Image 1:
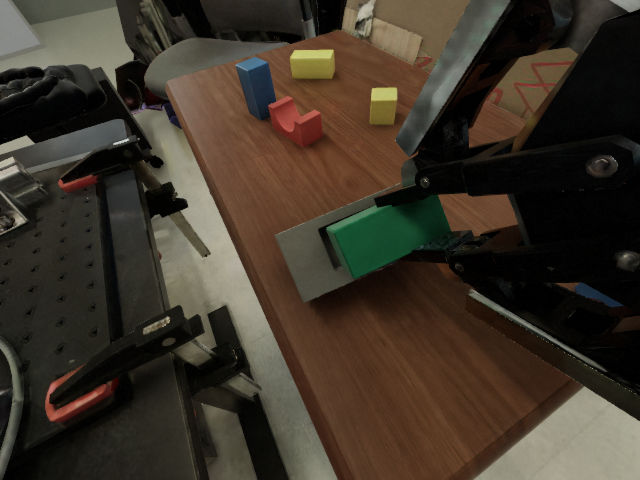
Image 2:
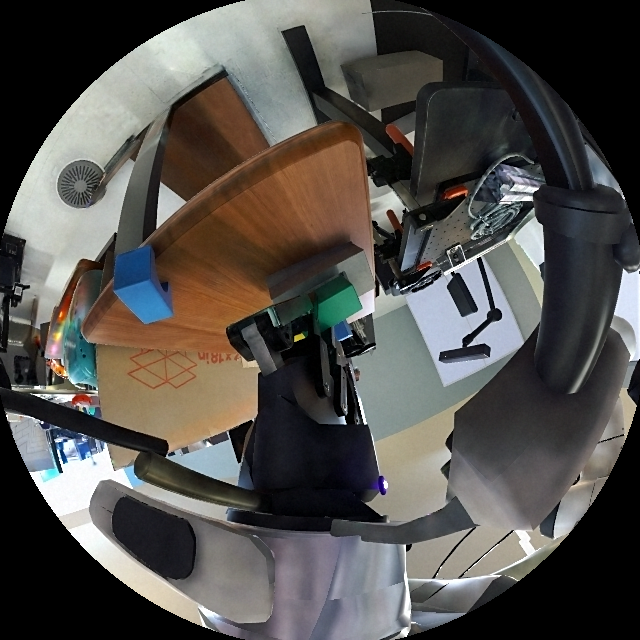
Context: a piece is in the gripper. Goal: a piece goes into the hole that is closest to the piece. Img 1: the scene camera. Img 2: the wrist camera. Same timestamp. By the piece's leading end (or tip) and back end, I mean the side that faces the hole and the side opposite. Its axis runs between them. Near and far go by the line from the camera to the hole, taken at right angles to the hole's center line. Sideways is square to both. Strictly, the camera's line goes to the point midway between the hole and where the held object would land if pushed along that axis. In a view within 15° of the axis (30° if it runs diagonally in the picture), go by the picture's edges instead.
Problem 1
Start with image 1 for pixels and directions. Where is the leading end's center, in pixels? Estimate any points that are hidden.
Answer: (376, 228)

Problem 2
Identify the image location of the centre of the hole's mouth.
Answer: (369, 232)

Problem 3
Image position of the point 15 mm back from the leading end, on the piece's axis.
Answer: (385, 230)

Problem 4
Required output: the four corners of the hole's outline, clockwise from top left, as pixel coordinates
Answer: (317, 229), (404, 192), (420, 235), (335, 272)

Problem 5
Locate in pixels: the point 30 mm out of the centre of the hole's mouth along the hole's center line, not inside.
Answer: (384, 232)

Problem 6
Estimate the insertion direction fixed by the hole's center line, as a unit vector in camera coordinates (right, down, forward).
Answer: [-0.09, -0.04, 1.00]

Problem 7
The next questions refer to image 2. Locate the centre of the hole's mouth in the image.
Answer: (323, 296)

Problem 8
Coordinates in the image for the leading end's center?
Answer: (321, 300)

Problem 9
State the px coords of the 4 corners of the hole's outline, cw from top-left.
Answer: (289, 300), (344, 270), (354, 293), (303, 322)

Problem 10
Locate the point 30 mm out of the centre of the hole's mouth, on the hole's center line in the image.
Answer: (333, 311)

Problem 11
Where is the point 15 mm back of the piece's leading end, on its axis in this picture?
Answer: (325, 307)

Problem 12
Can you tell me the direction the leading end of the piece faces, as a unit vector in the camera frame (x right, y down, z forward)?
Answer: [-0.26, -0.47, 0.85]

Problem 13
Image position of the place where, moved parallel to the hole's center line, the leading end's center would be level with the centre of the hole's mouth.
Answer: (320, 299)

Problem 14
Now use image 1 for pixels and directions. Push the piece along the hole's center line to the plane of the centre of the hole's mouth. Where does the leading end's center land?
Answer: (375, 228)

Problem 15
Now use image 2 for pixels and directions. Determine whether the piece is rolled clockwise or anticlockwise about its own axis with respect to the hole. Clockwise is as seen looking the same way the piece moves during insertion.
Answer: Anticlockwise

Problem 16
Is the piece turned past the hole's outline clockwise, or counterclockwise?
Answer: counterclockwise

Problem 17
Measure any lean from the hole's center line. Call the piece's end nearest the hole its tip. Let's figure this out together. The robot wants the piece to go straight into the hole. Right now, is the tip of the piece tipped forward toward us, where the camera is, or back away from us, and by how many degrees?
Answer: Back away from us, 4 degrees.

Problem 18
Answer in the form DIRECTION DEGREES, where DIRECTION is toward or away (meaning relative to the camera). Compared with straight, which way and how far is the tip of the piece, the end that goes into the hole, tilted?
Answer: away 4

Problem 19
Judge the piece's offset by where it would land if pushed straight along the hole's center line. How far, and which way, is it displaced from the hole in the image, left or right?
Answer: 3.9 mm left

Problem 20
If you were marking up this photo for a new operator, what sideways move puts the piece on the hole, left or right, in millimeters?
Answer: Right, 3.9 mm
